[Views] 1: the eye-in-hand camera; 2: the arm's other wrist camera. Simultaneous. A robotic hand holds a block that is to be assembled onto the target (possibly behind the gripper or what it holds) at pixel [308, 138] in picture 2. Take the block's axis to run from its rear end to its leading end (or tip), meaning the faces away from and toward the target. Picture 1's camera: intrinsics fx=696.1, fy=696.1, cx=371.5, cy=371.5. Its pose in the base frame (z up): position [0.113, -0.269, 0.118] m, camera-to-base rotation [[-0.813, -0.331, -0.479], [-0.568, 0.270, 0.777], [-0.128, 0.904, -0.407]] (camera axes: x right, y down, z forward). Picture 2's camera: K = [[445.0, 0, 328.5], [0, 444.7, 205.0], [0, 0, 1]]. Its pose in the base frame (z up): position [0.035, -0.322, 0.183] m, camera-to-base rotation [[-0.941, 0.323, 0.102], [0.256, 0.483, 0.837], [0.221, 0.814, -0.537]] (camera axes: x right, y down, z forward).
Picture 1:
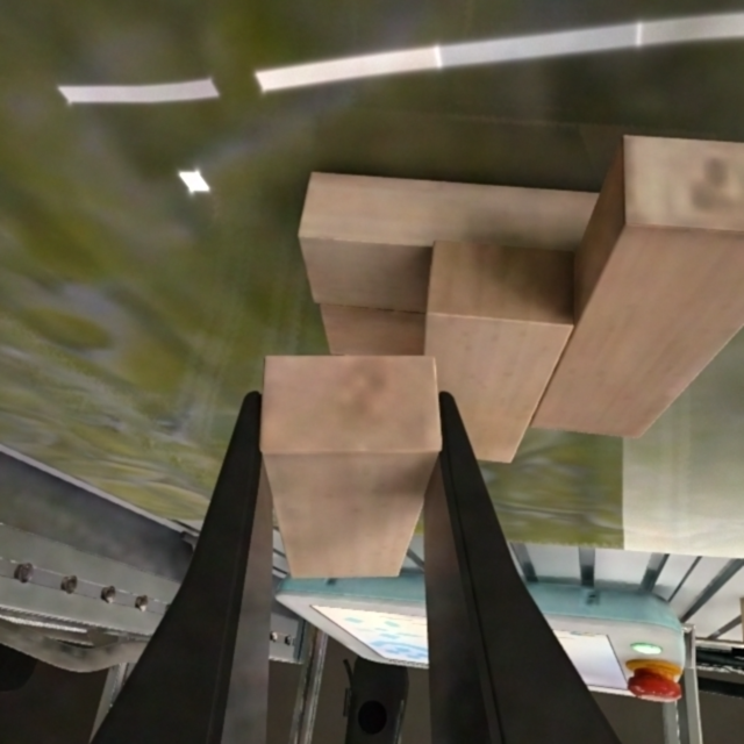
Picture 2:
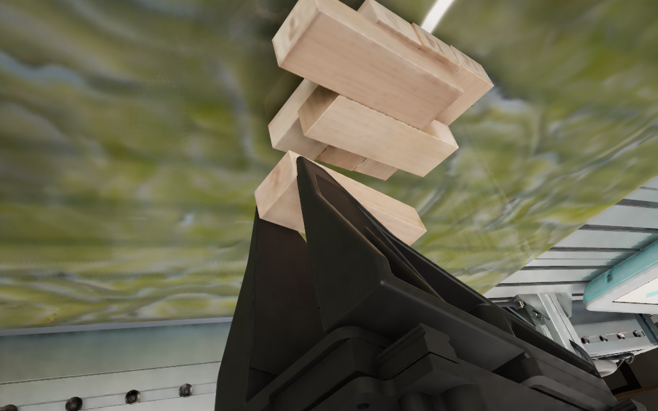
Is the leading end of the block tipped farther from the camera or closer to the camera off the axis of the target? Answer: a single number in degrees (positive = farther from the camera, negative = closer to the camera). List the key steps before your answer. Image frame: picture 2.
If it were straight, the block would be seen about 57° from end-on
It's seen about 48° from end-on
Its rear end leans 57 - 48 = 9° closer to the camera, so its leading end points farther from the camera
Answer: 9
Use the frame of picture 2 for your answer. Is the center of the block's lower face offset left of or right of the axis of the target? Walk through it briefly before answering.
Leading end at (341, 200), target at (308, 138)
Gap along the axis ≈ 32.8 mm
Pushed straight on, it lands at (324, 144)
Its miss has a component of 14.3 px right
Scale that way ≈ 2.15 px/mm
Offset = 14.3 / 2.15 = 6.7 mm
Answer: Right
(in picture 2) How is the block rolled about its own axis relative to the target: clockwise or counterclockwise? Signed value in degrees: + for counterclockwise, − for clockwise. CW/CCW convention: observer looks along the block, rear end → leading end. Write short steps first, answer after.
Across its leading end, its midline runs from (324, 218) to (359, 182)
Matched to the target, that would run from (325, 218) to (357, 181)
So it's rolled about 4° clockwise
Answer: -4
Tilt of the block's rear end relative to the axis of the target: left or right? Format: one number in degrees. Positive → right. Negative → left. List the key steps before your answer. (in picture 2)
Leading end at (341, 200)
10 mm back along its center line: (347, 217)
If it were straight, that would be at (346, 220)
The difference has a component of 1.6 px right
At about 2.38 px/mm, that's 1.6 / 2.38 = 0.7 mm
Its rear end leans asin(0.7 / 10) = 4° that way, so its leading end points left
Answer: 4
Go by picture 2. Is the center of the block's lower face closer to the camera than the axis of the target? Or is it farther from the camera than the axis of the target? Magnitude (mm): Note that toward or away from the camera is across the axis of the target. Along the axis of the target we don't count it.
Farther, 7.4 mm
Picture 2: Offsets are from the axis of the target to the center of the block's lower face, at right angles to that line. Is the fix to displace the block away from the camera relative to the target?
No
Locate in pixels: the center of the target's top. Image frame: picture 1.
(367, 277)
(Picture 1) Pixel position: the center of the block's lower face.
(346, 454)
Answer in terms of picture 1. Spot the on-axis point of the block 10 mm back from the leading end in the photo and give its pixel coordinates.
(346, 505)
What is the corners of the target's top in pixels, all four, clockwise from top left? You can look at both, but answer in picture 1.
(295, 234), (435, 246), (429, 314), (311, 303)
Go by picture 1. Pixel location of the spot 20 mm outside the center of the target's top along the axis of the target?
(353, 370)
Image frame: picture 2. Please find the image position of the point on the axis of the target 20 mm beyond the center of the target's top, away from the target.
(317, 172)
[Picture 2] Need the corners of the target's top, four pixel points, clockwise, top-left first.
(301, 111), (345, 128), (313, 161), (271, 148)
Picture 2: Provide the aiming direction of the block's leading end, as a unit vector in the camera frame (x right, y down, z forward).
[-0.26, -0.70, 0.66]
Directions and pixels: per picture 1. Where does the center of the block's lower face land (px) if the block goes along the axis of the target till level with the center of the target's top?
(369, 303)
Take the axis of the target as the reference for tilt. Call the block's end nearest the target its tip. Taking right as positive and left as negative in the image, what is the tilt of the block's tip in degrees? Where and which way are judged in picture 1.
-8°
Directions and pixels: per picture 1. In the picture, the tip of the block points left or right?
left
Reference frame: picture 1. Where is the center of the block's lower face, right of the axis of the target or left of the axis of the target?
Right
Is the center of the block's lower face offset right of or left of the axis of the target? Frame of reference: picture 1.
Right
